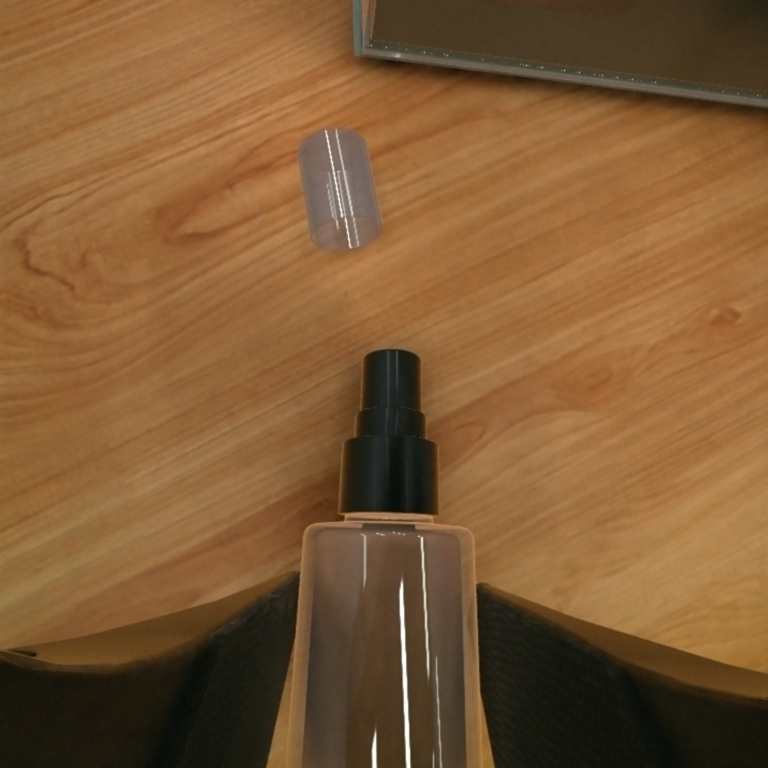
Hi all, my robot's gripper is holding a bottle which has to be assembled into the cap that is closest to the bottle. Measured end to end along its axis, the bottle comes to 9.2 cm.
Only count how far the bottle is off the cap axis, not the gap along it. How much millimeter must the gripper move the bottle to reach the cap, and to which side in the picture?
5.7 mm to the left
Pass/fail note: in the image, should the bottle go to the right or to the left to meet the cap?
To the left
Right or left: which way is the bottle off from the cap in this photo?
It's off to the right.
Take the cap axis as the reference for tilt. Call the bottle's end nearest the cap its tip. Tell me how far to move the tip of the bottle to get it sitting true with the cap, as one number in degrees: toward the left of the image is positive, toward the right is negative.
11°
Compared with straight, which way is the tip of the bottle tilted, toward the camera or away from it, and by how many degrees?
Away from the camera, 13°
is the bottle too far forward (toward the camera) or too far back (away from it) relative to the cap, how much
too far forward, 1.7 mm
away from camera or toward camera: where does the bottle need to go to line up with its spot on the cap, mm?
away from camera, 1.7 mm
